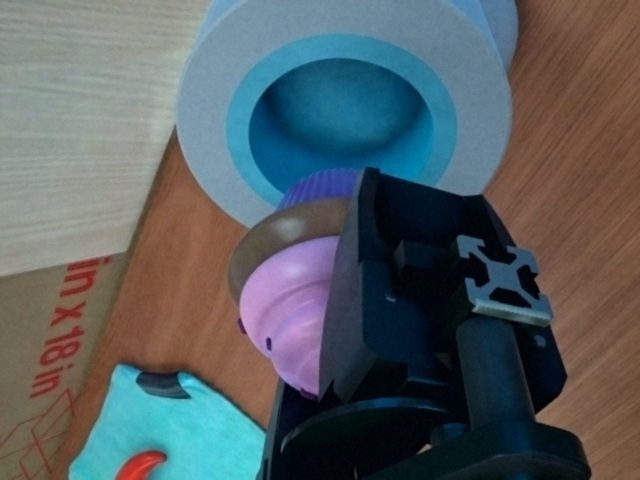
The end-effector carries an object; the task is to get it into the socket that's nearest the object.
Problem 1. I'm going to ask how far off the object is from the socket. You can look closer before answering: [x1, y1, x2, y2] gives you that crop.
[200, 10, 530, 340]
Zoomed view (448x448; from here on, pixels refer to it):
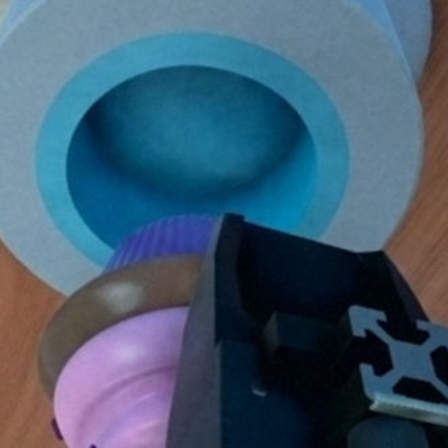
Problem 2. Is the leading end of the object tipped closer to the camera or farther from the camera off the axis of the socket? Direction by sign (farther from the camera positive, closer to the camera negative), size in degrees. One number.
-0.3
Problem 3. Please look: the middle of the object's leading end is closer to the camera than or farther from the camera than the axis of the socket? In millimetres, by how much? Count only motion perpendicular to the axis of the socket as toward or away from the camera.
1.1 mm farther
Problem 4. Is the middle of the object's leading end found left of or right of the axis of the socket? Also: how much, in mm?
0.1 mm right
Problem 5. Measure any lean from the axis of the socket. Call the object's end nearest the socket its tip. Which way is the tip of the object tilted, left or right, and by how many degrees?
Left, 3.4 degrees
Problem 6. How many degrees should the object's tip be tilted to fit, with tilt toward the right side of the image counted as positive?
3.4°
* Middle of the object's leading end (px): x=189, y=274
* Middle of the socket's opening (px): x=191, y=181
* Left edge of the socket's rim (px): x=66, y=179
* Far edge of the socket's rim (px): x=189, y=272
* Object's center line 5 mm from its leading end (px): x=190, y=293
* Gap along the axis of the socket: 27.1 mm
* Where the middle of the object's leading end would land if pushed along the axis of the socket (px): x=191, y=185
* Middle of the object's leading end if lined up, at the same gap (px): x=189, y=269
